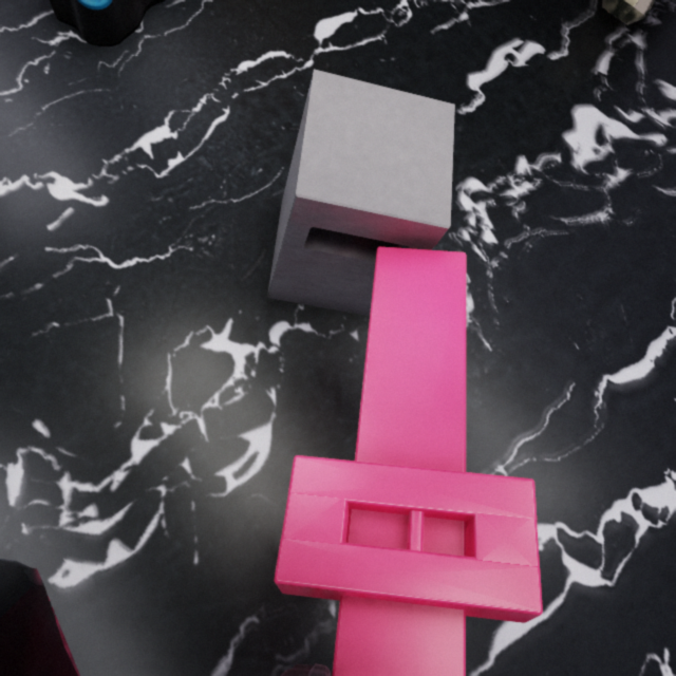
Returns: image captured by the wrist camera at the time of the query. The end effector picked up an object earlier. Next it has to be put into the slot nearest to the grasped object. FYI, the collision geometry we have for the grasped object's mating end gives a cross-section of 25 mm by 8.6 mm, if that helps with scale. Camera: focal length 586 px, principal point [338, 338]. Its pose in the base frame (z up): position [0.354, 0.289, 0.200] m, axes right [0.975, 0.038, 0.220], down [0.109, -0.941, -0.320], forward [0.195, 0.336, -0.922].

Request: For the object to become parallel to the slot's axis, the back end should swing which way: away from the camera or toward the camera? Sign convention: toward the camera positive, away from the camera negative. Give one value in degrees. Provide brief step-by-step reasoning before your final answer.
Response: If it were straight, the object would be seen about 61° from end-on
It's seen about 50° from end-on
Its back end leans 61 - 50 = 11° toward the camera, so its leading end points away from the camera
Answer: -11
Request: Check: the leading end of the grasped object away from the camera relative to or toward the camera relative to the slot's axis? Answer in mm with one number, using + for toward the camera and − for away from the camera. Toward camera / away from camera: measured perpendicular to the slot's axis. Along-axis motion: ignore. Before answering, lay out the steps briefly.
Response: Leading end at [420, 258], slot at [355, 247]
Gap along the axis ≈ 4.0 mm
Pushed straight in, it lands at [421, 245]
Its miss has a component of 5.7 px toward the camera
Scale that way ≈ 1.7 px/mm
Offset = 5.7 / 1.7 = 3.4 mm
Answer: 3.4
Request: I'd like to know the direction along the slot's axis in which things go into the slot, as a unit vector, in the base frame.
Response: [0.06, 1.00, 0.00]
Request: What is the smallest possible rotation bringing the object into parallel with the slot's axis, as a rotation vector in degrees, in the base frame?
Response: [11, -1, 4]
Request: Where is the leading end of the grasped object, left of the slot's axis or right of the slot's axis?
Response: right
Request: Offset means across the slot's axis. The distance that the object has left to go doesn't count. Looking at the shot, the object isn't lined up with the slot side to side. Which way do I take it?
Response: Left
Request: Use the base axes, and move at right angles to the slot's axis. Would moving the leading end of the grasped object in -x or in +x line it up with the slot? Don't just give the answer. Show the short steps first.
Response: Move right ≈ -19.0 mm, along [0.96, -0.06, 0.26]
Move away from the camera ≈ 3.4 mm, along [0.26, -0.02, -0.97]
x: -19.0 × 0.96 + 3.4 × 0.26 = -17.4 mm
Answer: -x
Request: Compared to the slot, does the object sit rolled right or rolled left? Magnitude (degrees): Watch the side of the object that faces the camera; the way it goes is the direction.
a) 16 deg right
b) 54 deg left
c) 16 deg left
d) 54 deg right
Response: c
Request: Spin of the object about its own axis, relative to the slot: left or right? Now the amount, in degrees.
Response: 16 deg left
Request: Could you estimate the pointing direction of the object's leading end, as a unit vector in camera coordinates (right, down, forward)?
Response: [0.12, -0.84, 0.52]
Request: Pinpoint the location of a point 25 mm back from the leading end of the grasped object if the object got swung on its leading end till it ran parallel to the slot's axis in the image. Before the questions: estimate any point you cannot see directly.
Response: [415, 339]
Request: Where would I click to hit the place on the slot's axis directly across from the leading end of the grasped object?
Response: [354, 259]
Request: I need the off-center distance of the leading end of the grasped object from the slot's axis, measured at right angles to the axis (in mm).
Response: 19.3
